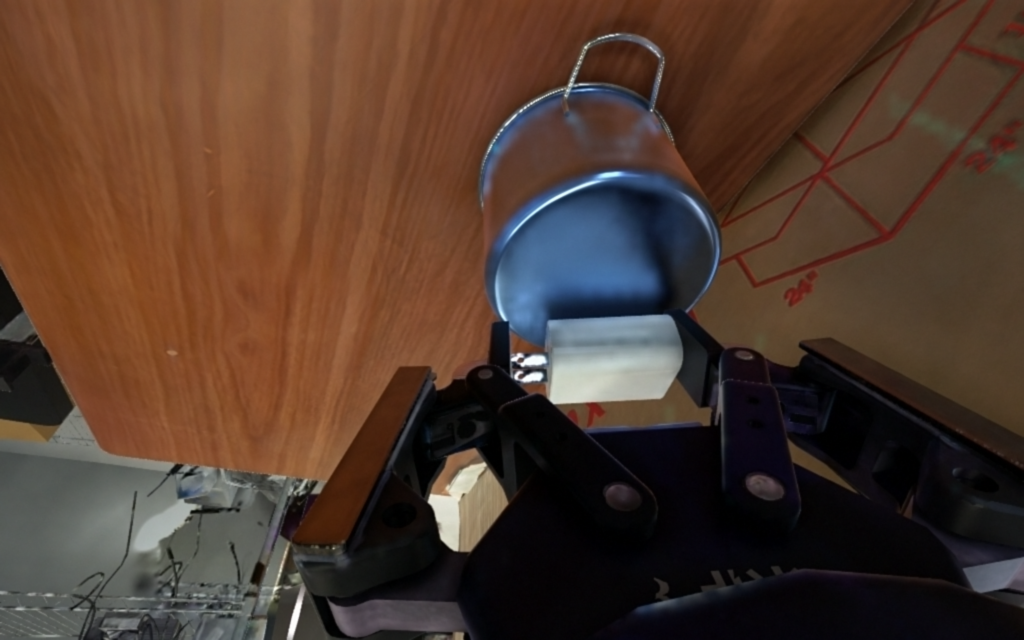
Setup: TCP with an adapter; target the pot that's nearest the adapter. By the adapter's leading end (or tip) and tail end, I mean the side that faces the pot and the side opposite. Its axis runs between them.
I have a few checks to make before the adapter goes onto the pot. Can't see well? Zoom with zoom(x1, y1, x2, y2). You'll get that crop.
zoom(370, 60, 820, 510)
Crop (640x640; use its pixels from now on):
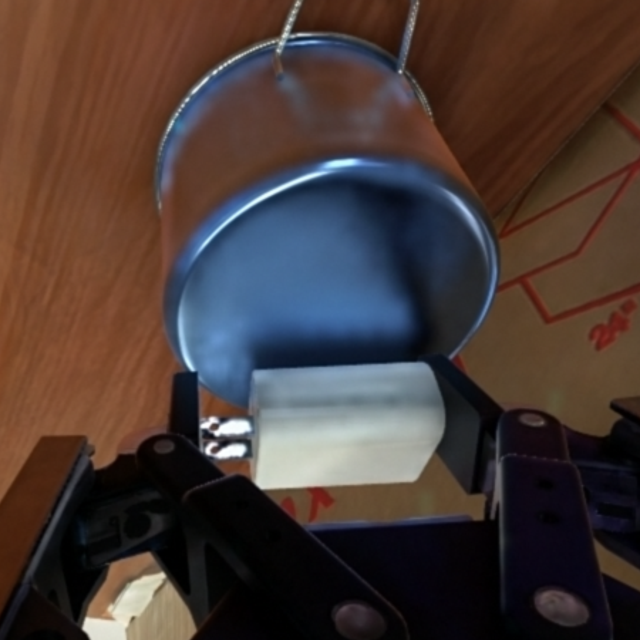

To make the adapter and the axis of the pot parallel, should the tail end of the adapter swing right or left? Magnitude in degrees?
2 degrees right

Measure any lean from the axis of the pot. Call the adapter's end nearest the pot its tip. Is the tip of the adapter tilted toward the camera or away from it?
toward

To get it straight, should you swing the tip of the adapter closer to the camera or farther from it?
farther

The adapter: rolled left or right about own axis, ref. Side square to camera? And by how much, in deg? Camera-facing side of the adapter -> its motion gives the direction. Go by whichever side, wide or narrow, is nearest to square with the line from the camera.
15 degrees right

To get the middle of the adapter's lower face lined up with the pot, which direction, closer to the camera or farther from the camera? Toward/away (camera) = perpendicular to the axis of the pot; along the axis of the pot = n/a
closer

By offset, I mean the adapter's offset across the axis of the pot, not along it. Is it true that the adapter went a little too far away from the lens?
Yes
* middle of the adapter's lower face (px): [329, 394]
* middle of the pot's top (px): [333, 318]
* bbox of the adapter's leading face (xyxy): [247, 357, 423, 425]
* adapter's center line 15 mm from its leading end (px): [338, 438]
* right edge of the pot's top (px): [503, 272]
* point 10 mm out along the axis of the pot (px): [340, 345]
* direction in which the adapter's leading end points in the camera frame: [-0.04, -0.80, 0.60]
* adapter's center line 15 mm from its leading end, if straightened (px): [339, 434]
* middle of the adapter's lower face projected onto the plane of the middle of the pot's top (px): [327, 386]
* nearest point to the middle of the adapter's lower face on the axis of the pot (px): [335, 326]
